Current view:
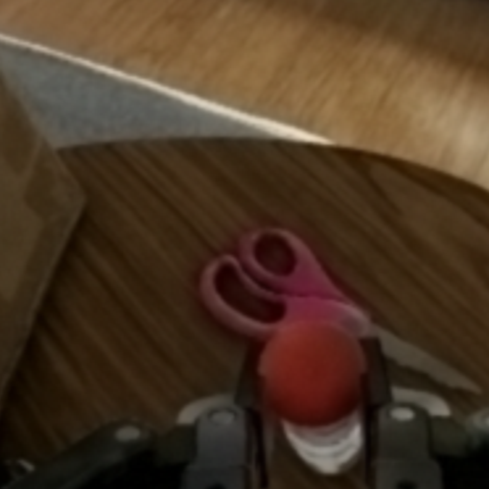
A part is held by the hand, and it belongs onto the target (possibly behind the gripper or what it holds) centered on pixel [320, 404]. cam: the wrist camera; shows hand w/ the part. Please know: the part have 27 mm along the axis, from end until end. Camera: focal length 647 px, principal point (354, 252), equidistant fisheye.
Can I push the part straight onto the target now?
Not yet. Tilt the part's top 6° up in the image, pivoting on its lower end. Move the part 4.5 mm down in the image. Then push it straight on.
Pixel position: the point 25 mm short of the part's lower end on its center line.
(312, 372)
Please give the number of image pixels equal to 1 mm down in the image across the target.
3.5
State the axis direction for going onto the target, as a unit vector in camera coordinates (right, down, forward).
[-0.01, 0.40, 0.92]
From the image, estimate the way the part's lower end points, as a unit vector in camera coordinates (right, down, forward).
[-0.03, 0.31, 0.95]
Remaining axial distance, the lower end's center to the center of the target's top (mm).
Hard to tell when looking along the axis: about 0 to 16 mm. A side view would settle it.
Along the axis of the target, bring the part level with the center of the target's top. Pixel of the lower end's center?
(317, 389)
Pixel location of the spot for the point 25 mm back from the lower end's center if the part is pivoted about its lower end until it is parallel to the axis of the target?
(310, 362)
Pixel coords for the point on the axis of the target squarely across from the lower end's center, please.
(319, 400)
